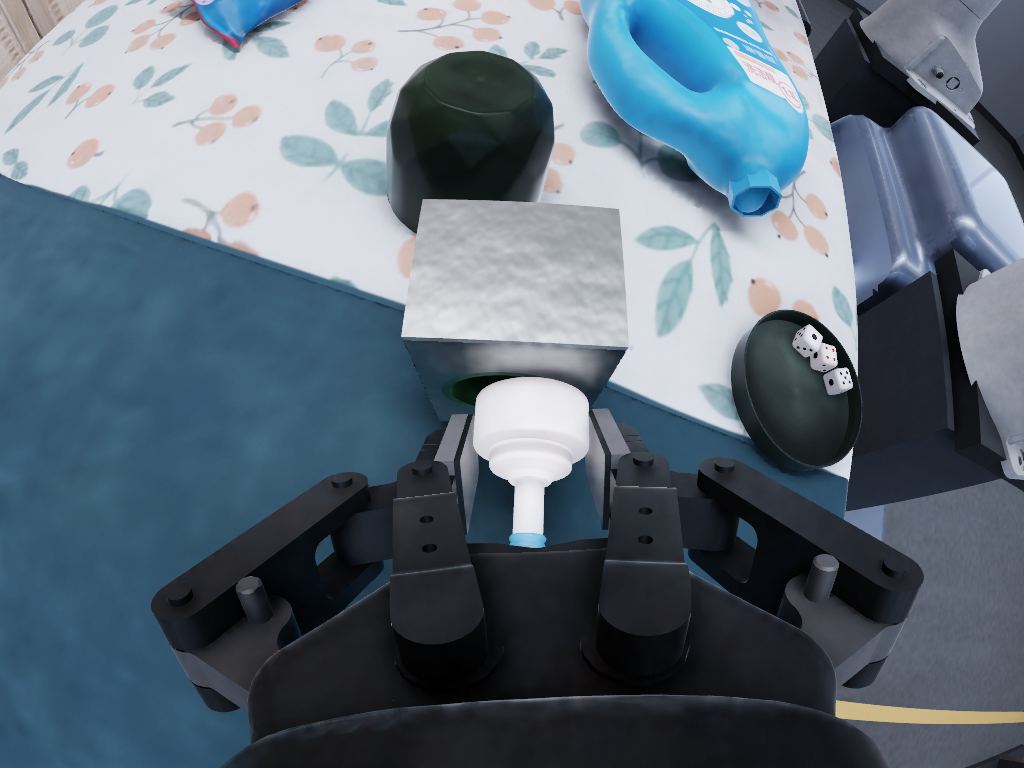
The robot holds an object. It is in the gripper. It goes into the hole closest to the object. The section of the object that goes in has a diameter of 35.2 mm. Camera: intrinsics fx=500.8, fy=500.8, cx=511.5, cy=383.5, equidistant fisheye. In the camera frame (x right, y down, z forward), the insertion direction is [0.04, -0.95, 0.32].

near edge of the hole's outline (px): (506, 375)
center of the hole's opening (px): (507, 394)
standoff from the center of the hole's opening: 4.7 mm
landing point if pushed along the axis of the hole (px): (532, 390)

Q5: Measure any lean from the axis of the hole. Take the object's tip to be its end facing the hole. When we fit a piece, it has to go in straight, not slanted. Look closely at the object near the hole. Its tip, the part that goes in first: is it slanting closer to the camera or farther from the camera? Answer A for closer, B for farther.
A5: B

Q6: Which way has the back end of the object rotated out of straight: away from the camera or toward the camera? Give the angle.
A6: Toward the camera, 10.9°

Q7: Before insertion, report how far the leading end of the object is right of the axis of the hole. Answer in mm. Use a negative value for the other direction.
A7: 8.1

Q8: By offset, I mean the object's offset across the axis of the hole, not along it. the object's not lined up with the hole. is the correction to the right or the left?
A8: to the left
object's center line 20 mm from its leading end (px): (530, 464)
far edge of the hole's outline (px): (507, 410)
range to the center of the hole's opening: 16.3 cm

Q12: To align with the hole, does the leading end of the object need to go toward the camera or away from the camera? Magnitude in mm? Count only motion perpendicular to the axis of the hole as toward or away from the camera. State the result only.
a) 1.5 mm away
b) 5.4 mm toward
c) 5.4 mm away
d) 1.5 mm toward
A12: c

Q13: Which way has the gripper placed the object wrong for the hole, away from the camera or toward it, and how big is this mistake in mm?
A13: Toward the camera, 5.4 mm.
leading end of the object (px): (532, 404)
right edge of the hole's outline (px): (564, 396)
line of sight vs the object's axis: 62.6°
